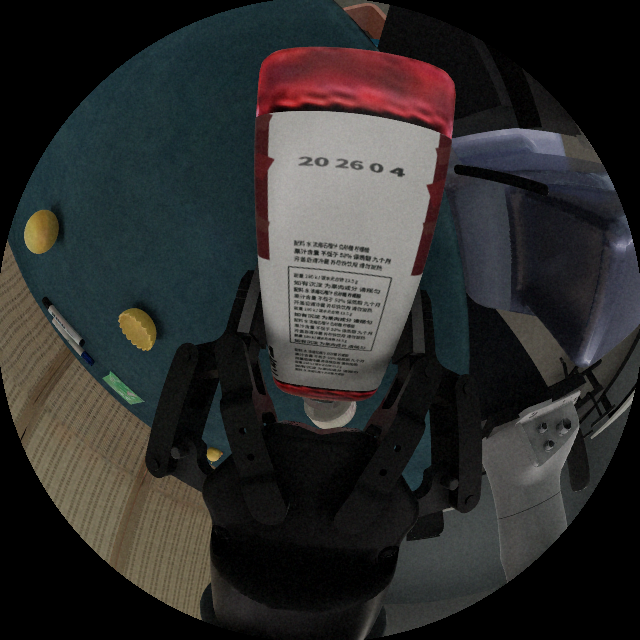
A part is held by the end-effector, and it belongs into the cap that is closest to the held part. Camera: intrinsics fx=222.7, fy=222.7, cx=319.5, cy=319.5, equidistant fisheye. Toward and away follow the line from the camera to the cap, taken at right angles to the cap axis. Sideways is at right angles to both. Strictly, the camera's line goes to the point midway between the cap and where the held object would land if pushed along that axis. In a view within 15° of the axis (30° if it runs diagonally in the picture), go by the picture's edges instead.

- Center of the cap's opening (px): (327,399)
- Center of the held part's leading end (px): (323,391)
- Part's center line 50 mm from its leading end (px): (329,344)
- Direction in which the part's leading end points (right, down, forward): [-0.06, 0.78, 0.63]
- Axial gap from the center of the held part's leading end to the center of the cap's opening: 10.5 mm
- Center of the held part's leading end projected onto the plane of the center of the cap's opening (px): (327,398)
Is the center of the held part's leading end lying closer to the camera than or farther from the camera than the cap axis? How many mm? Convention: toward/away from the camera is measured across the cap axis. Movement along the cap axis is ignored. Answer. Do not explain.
Farther, 0.7 mm
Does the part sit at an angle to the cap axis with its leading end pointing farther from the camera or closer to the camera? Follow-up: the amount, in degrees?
Farther, 13 degrees
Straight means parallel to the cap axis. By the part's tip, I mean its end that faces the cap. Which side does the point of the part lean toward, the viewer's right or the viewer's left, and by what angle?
The viewer's left, 19°
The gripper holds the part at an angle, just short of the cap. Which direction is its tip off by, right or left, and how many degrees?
Left, 19 degrees
